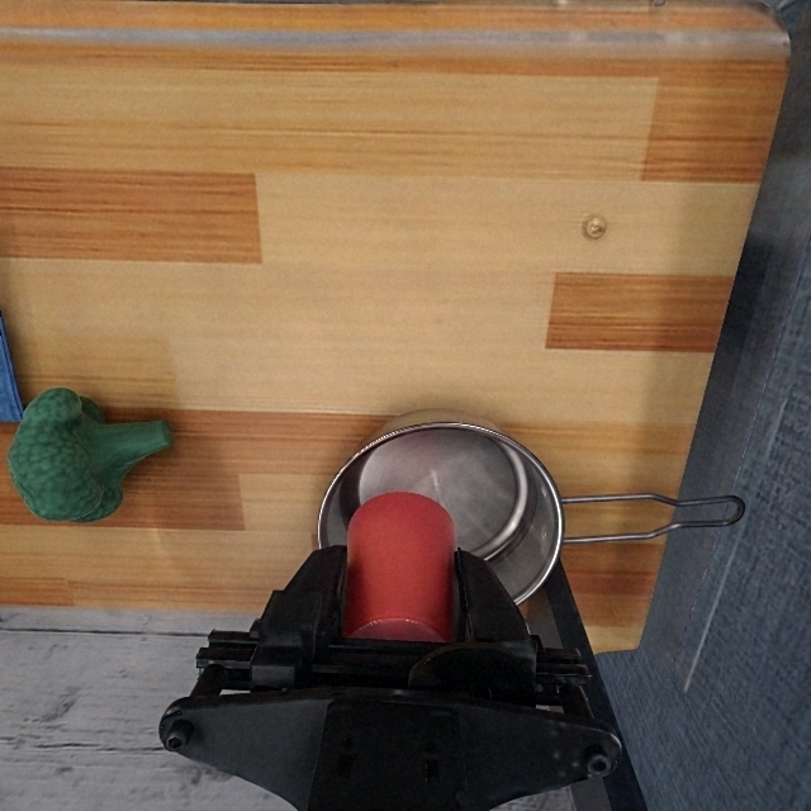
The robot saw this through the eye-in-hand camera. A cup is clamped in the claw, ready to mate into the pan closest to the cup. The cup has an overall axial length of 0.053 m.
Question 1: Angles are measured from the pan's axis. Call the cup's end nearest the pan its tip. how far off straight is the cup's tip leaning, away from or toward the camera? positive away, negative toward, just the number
-4°

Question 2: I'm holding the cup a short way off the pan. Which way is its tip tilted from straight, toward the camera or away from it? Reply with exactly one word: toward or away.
toward

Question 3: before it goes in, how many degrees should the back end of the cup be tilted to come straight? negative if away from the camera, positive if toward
+4°

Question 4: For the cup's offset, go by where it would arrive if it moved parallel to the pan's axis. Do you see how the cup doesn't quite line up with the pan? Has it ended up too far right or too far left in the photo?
It's ended up too far left.

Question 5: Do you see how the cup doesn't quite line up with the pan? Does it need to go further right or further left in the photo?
It needs to go further right.
